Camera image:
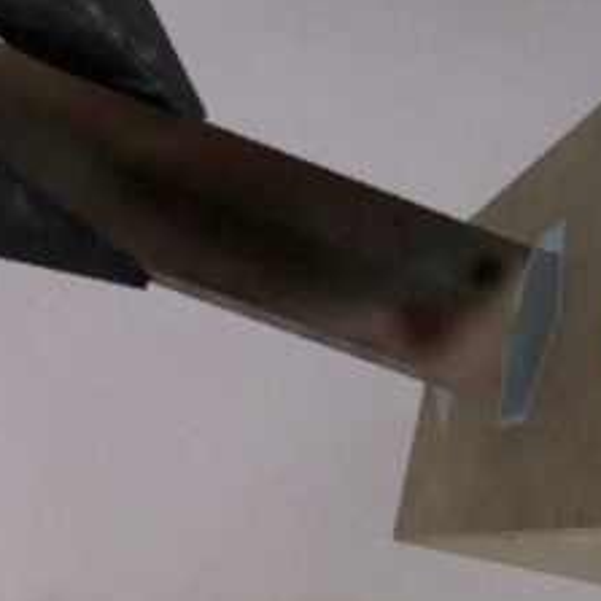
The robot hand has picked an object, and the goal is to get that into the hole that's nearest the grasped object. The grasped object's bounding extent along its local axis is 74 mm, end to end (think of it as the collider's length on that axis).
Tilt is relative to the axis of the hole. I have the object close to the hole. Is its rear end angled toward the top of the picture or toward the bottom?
Top

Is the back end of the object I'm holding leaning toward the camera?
No.

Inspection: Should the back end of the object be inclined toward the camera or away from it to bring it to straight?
The back end should be inclined 2.9° toward the camera.

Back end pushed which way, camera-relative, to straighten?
Toward the camera.
